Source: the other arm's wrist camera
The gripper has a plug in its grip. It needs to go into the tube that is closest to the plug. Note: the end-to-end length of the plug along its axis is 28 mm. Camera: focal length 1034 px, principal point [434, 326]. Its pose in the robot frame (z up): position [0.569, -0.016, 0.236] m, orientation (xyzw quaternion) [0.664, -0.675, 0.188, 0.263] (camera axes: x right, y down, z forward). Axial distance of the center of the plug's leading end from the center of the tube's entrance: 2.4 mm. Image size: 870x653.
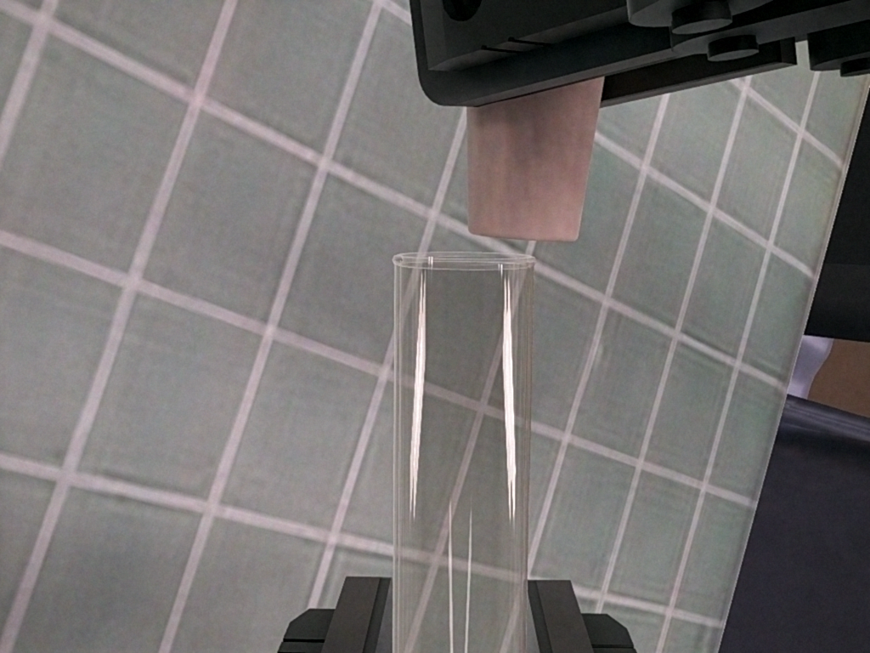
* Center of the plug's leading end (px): [522, 237]
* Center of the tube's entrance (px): [464, 256]
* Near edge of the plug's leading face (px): [523, 240]
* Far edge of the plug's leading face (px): [521, 234]
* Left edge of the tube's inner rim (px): [402, 255]
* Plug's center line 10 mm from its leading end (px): [527, 165]
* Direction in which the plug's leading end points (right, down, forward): [-0.06, 0.99, 0.14]
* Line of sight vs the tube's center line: 87 degrees
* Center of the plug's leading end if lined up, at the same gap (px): [464, 238]
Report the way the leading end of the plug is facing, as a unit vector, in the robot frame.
[-1.00, 0.01, -0.05]
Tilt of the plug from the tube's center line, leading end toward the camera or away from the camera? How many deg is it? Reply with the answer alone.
1 degree away
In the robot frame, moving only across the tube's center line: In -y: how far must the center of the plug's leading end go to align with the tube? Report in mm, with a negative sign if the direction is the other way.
-9
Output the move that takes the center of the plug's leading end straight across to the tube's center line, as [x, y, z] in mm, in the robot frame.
[-0.1, 9.5, -1.2]
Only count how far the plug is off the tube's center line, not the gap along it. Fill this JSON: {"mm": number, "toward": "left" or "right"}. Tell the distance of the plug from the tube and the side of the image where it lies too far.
{"mm": 8, "toward": "right"}
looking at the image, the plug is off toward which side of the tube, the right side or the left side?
the right side
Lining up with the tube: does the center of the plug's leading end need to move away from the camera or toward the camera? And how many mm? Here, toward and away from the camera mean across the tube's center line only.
Hard to tell from this view: probably between 8 mm toward and 2 mm away. I'd look again from closer, or from another side.
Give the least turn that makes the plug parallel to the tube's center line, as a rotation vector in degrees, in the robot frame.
[0, 3, 2]
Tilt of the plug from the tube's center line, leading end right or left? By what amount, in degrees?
3 degrees left
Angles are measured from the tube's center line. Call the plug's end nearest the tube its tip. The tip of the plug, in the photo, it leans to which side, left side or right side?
left
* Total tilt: 3 degrees
